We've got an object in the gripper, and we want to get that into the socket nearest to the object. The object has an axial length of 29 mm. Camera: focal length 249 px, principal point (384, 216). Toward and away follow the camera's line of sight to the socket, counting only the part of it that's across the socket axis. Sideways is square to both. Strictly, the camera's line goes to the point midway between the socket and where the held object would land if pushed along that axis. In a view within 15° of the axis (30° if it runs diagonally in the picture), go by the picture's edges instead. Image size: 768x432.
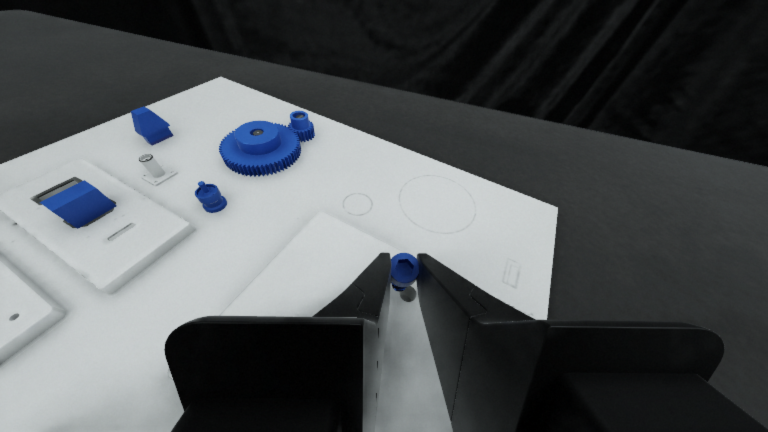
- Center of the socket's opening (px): (407, 293)
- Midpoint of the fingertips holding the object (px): (399, 264)
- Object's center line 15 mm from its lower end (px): (401, 275)
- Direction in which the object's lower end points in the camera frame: [-0.02, 0.47, 0.88]
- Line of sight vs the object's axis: 14 degrees
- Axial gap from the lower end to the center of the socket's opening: 9 mm
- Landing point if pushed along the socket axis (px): (397, 290)
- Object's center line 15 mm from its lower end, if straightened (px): (403, 269)

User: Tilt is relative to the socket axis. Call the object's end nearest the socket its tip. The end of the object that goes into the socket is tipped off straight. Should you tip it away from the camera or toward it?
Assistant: toward

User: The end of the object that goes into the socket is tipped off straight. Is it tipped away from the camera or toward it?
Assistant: away
